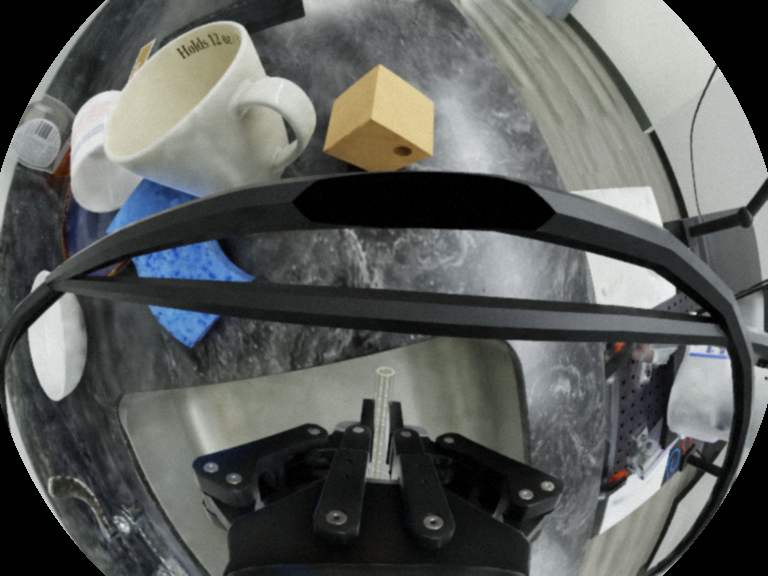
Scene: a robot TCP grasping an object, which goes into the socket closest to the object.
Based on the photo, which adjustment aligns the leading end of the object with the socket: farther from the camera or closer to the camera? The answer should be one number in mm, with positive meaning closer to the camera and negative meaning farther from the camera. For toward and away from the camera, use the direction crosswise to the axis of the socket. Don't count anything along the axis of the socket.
4.2

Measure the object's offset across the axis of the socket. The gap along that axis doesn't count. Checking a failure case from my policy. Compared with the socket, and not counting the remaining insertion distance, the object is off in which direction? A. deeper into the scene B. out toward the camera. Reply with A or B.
A

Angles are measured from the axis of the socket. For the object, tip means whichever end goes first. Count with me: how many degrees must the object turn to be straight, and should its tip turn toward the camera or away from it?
14 degrees, away from the camera.

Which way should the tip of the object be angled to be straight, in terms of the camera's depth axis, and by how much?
Away from the camera, 14°

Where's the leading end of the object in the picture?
x=385, y=371

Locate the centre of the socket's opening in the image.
x=402, y=151

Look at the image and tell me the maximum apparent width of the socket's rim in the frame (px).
19

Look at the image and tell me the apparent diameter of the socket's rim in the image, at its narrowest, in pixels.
10

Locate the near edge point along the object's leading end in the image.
x=385, y=375

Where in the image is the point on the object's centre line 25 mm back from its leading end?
x=381, y=408

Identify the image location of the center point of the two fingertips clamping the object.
x=380, y=415

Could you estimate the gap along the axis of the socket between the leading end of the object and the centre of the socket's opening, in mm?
124.8

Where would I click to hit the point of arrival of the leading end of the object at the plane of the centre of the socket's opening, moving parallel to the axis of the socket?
x=403, y=155

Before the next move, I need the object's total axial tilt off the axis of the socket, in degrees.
14
